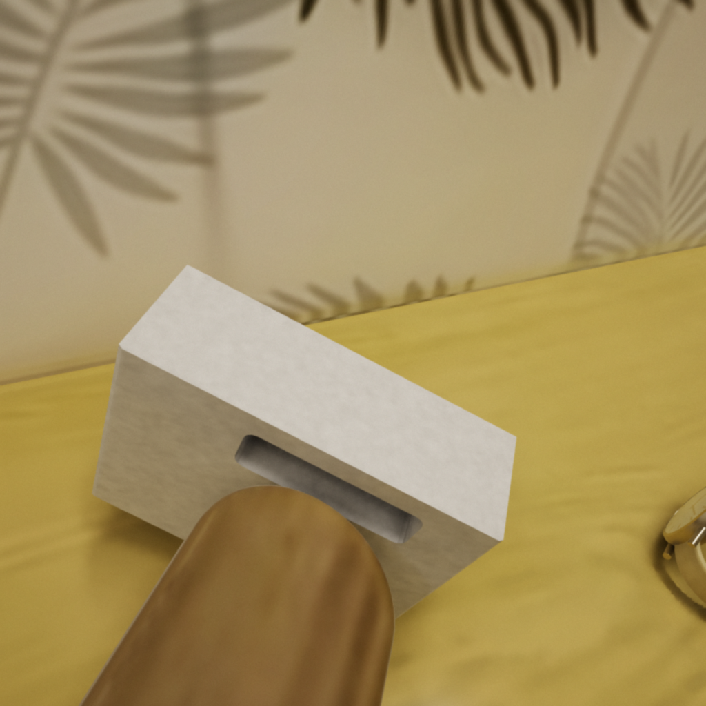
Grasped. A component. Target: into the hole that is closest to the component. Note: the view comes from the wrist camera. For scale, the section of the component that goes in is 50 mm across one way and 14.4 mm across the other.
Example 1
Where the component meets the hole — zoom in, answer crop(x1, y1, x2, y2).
crop(120, 326, 500, 706)
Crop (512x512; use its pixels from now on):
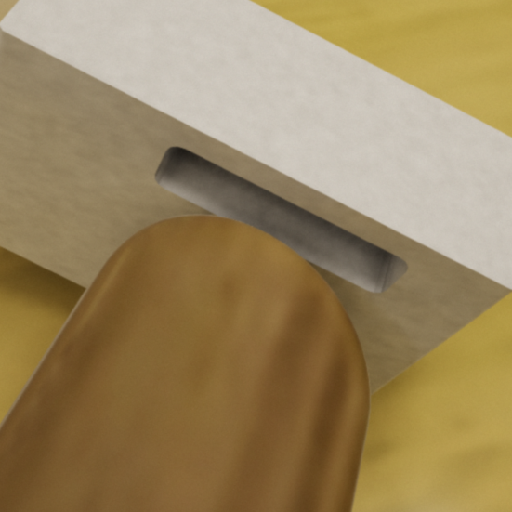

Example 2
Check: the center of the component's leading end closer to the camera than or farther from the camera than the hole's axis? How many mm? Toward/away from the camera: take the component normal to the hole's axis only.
1.9 mm farther

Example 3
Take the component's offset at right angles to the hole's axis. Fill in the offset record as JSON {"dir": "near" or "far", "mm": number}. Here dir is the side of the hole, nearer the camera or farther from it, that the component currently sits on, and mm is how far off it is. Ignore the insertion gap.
{"dir": "far", "mm": 1.9}

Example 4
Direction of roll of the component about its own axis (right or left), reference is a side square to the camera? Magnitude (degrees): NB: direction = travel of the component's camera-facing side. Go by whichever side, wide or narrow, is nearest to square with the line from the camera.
15° right

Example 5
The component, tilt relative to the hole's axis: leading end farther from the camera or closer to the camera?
farther

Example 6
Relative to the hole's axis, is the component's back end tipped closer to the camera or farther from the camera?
closer

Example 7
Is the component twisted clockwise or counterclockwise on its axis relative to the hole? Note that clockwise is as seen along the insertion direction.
clockwise

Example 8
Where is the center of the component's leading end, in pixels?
(266, 257)

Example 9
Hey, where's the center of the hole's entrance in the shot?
(279, 222)

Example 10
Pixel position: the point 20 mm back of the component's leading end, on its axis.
(233, 339)

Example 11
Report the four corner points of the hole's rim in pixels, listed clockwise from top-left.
(170, 141), (414, 264), (379, 296), (150, 182)

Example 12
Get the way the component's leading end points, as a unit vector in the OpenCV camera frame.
[0.22, -0.45, 0.86]

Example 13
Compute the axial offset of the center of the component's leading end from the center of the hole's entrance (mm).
6.9

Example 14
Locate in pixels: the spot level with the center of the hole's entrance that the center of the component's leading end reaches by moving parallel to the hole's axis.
(277, 227)

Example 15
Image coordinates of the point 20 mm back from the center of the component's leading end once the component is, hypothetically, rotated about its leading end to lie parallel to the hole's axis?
(228, 355)

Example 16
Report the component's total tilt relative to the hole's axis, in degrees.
14
